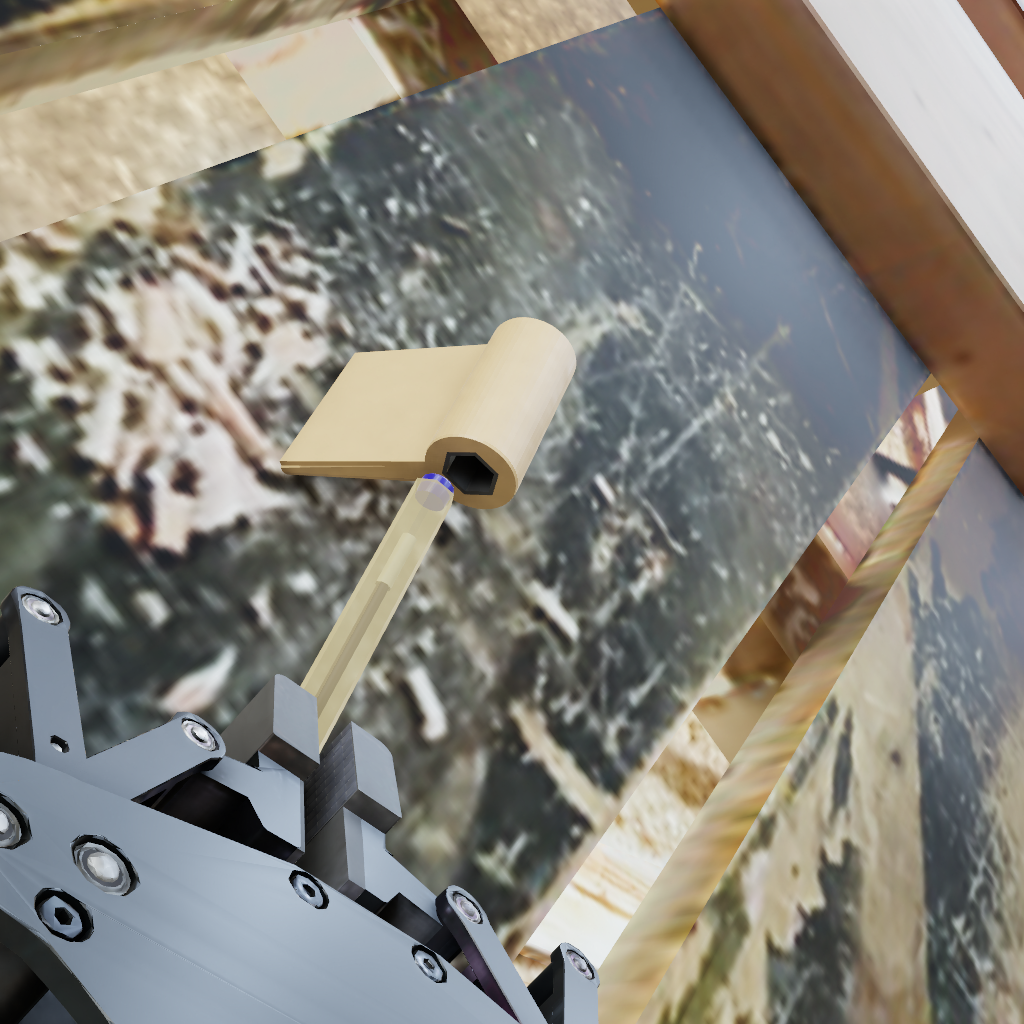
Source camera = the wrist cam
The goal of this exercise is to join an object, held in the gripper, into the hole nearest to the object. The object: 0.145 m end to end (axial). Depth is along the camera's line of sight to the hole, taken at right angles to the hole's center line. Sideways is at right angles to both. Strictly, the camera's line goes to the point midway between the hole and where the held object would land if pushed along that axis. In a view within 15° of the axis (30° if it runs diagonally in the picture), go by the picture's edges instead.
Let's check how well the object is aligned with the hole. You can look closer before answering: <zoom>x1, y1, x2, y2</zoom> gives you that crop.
<zoom>260, 300, 570, 610</zoom>
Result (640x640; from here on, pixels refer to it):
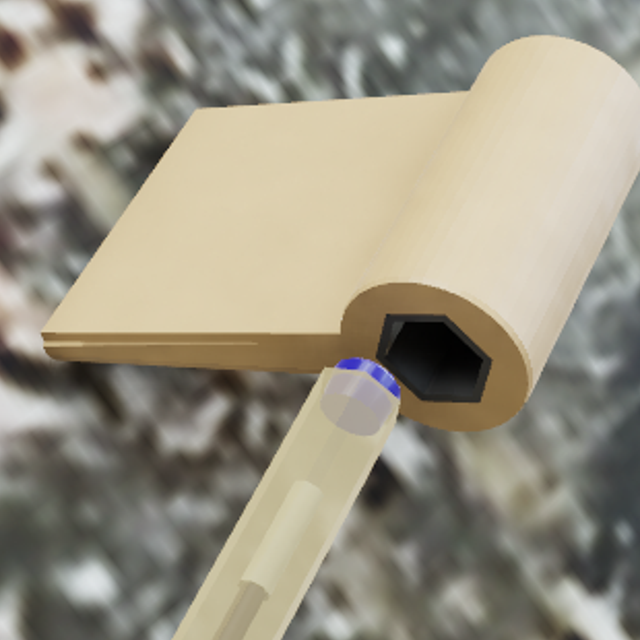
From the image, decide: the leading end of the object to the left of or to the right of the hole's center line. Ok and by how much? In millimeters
3.9 mm left
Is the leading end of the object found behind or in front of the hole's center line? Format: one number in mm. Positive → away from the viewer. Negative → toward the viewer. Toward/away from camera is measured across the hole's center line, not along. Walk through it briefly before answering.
Leading end at [370, 378], hole at [433, 359]
Gap along the axis ≈ 6.8 mm
Pushed straight in, it lands at [400, 323]
Its miss has a component of 15.1 px toward the viewer
Scale that way ≈ 7.79 px/mm
Offset = 15.1 / 7.79 = 1.9 mm
=> -1.9
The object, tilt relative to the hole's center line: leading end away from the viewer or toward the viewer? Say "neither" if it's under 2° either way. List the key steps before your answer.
If it were straight, the object would be seen about 50° from end-on
It's seen about 58° from end-on
Its rear end leans 58 - 50 = 8° away from the viewer, so its leading end points toward the viewer
=> Toward
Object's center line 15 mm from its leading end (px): [292, 520]
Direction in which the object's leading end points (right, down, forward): [0.37, -0.76, 0.53]
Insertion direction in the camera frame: [0.33, -0.69, 0.64]
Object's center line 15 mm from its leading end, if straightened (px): [298, 507]
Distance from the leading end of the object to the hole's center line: 4.3 mm
